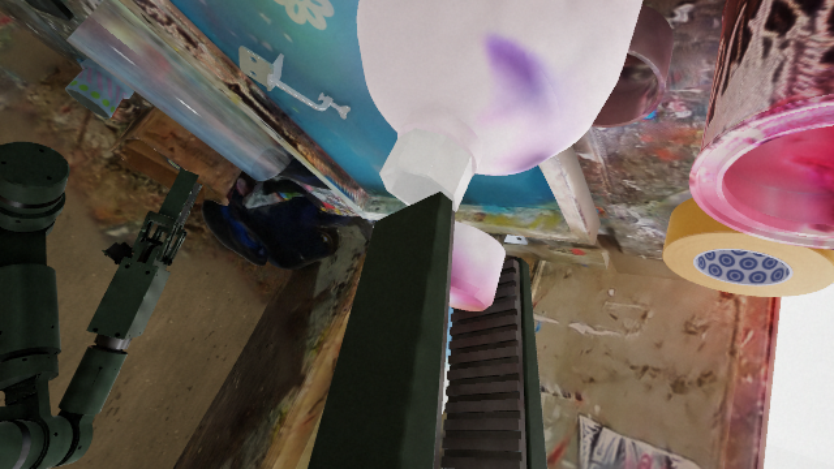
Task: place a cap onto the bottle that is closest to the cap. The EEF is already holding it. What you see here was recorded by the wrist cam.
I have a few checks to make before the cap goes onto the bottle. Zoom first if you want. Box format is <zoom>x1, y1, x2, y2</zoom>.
<zoom>310, 70, 590, 350</zoom>
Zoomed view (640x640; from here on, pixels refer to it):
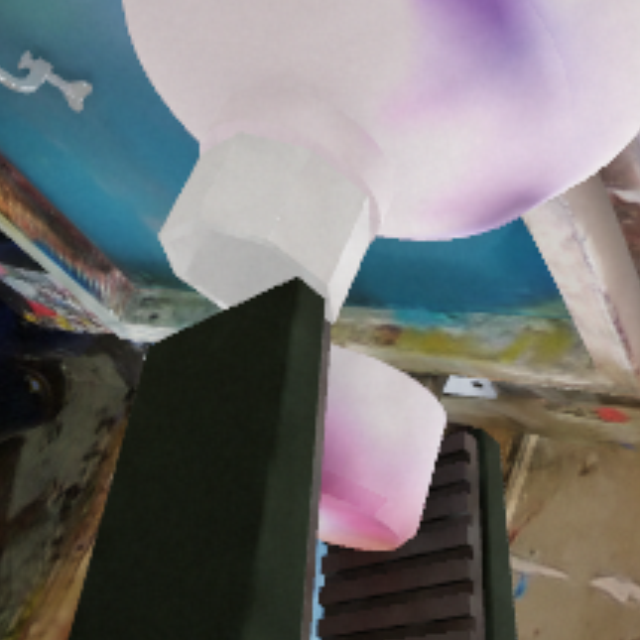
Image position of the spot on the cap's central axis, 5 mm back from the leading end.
(328, 429)
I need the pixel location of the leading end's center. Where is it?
(340, 392)
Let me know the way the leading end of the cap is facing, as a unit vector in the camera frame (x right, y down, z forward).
[0.32, -0.88, 0.34]
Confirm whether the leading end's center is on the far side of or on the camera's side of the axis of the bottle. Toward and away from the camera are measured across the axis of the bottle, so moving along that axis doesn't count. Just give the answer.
far side
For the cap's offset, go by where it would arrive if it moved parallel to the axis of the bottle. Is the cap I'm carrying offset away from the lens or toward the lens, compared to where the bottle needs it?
It's offset away from the lens.
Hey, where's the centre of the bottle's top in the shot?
(246, 279)
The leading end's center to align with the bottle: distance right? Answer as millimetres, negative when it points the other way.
-15.8
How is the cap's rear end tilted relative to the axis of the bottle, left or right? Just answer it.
right
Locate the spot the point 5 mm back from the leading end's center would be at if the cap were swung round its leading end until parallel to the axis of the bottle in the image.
(325, 428)
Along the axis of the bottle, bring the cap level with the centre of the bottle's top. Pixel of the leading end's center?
(352, 363)
